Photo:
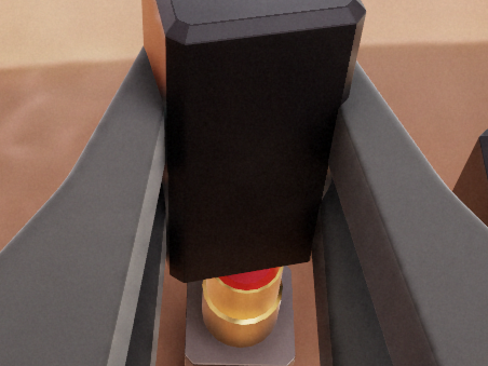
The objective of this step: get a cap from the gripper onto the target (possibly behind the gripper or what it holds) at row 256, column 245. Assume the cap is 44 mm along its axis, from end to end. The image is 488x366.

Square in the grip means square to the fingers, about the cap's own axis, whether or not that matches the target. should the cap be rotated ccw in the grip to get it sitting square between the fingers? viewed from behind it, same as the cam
no
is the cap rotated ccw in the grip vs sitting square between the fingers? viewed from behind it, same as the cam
yes
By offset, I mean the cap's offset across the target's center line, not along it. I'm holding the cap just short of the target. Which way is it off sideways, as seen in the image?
Left.
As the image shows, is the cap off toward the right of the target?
No
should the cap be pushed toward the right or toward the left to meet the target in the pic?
toward the right
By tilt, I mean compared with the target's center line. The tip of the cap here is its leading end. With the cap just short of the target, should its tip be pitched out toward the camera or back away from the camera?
Back away from the camera
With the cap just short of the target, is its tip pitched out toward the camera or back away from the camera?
Out toward the camera
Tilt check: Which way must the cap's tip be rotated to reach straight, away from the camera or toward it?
The tip must be rotated 8° away from the camera.
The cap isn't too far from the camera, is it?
No, it isn't.
